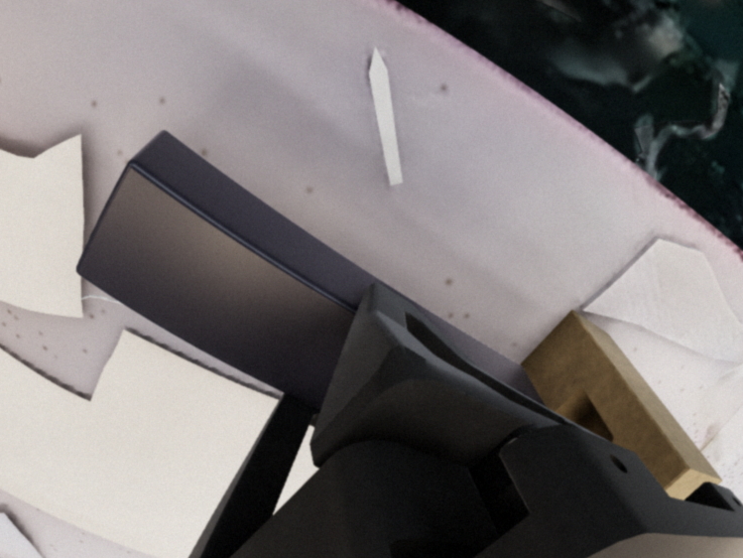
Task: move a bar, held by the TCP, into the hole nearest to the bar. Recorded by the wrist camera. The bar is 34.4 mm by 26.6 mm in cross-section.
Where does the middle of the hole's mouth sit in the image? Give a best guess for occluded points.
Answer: (562, 443)

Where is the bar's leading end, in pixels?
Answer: (504, 418)

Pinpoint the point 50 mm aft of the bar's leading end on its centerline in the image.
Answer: (399, 369)

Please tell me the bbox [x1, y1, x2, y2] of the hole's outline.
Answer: [517, 385, 615, 502]

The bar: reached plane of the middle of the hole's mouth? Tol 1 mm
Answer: no

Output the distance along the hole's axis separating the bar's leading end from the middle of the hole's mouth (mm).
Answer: 13 mm

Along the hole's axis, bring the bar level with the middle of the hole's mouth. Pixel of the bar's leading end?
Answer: (528, 428)

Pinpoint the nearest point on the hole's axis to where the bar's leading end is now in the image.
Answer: (537, 434)

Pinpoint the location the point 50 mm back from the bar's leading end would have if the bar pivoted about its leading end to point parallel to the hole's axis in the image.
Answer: (392, 368)

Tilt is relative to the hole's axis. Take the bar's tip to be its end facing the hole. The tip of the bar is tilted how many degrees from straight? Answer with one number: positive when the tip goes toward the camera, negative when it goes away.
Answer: -5°

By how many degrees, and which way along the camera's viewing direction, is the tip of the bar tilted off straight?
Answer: 5° away from the camera

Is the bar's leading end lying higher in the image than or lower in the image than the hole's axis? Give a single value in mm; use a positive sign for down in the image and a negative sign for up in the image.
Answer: -1

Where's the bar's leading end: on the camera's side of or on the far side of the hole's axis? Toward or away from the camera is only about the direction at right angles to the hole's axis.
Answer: far side

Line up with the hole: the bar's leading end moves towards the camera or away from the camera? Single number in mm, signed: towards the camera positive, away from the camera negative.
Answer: +19

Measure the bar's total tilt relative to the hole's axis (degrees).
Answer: 5°
